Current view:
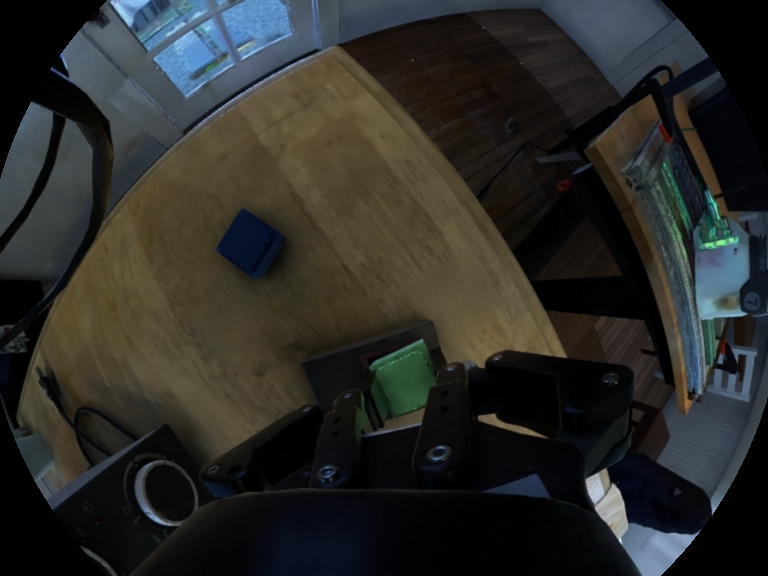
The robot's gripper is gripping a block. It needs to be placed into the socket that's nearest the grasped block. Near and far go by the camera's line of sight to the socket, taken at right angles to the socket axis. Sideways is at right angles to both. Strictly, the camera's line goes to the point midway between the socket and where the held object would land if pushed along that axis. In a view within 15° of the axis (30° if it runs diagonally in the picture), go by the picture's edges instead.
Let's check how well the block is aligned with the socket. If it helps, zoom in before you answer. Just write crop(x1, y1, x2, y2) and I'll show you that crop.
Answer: crop(350, 260, 500, 410)
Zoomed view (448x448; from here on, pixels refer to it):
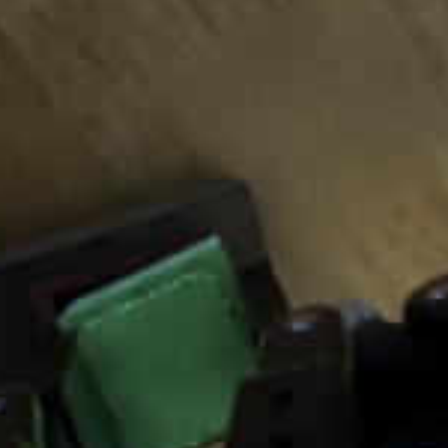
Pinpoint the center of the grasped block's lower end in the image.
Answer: (178, 339)
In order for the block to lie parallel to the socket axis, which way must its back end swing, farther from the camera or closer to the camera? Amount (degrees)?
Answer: farther, 11°
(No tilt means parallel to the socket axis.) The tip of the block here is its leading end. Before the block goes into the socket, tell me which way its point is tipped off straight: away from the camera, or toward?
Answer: Away
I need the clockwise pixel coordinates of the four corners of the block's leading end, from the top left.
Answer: (73, 301), (217, 234), (284, 373), (140, 437)
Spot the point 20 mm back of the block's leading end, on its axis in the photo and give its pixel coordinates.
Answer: (173, 363)
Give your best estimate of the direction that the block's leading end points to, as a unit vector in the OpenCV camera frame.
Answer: [0.14, 0.09, 0.99]
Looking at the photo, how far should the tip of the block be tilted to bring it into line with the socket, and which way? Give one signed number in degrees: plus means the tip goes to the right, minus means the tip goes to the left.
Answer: -10°
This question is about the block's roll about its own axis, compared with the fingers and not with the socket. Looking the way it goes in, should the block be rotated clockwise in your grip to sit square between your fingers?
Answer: Yes
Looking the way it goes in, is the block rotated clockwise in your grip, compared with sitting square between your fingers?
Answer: No
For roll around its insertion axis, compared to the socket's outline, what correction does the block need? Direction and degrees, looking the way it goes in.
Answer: Clockwise 9°
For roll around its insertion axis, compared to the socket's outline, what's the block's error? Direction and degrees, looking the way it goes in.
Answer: Counterclockwise 9°
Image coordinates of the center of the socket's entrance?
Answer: (144, 344)
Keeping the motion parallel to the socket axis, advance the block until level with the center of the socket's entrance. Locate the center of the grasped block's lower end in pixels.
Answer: (173, 330)
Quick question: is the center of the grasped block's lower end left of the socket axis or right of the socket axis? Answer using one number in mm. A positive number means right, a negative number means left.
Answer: 6.5
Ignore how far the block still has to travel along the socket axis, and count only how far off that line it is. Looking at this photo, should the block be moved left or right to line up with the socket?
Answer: It should be moved left.
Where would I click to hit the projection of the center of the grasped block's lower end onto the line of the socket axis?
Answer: (149, 353)
